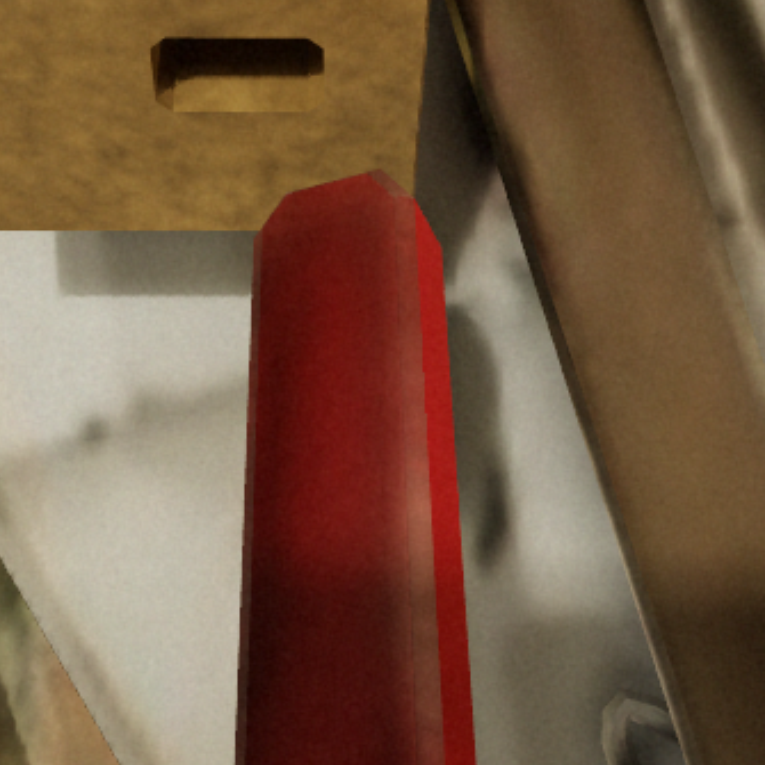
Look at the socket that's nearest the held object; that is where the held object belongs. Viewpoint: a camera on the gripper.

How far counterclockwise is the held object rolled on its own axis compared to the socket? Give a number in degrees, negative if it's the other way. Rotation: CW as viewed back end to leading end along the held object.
+22

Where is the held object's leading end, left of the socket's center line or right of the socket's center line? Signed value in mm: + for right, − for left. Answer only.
+14

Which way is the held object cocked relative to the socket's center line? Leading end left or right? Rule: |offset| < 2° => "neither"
neither

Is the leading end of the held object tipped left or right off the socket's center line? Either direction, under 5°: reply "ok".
ok

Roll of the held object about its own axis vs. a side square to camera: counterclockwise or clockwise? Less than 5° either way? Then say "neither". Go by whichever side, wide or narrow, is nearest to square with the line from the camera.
counterclockwise

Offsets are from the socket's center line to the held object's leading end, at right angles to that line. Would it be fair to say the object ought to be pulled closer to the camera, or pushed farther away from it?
pulled

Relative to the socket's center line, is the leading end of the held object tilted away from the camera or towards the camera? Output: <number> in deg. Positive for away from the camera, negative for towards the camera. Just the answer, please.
+5

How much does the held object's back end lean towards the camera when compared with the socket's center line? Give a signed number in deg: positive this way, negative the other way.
+5

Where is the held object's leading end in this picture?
[347, 205]

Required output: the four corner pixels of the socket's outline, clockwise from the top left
[148, 37], [324, 37], [323, 111], [156, 111]

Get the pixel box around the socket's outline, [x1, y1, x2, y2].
[148, 37, 324, 111]

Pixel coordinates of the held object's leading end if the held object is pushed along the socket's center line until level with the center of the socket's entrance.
[346, 103]

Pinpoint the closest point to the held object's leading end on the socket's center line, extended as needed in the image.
[233, 177]
